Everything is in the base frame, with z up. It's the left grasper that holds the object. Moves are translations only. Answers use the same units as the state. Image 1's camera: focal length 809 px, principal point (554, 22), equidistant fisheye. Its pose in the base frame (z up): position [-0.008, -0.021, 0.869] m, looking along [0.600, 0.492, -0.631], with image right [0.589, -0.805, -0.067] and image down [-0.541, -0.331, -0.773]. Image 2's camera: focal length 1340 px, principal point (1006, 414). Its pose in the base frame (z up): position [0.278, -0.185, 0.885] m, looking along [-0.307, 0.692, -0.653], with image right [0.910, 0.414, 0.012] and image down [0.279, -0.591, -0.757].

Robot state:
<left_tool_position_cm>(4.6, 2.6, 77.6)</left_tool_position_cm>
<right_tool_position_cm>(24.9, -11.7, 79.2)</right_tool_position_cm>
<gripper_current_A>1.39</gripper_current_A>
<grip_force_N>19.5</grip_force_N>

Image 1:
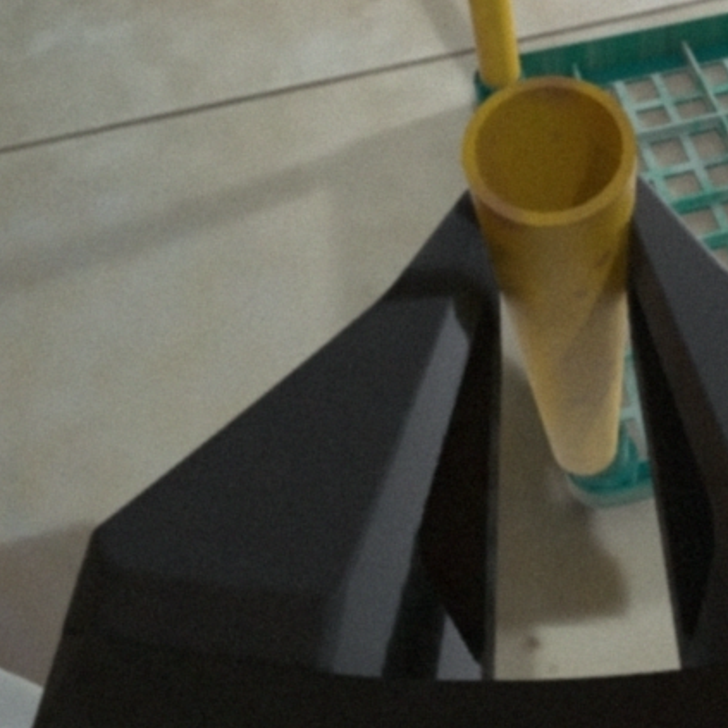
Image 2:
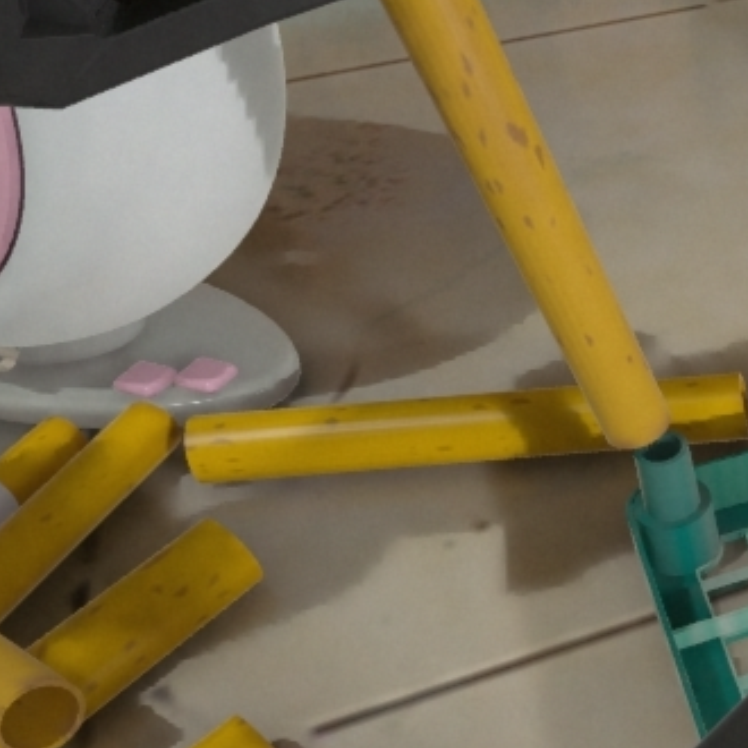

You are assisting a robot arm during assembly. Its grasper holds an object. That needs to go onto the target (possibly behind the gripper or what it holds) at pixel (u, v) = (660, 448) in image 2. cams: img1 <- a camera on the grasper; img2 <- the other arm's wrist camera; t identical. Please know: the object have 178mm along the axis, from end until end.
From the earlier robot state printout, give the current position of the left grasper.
(4.6, 2.6, 77.6)

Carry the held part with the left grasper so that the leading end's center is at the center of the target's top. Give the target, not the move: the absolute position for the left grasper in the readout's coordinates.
(5.4, 2.5, 77.1)
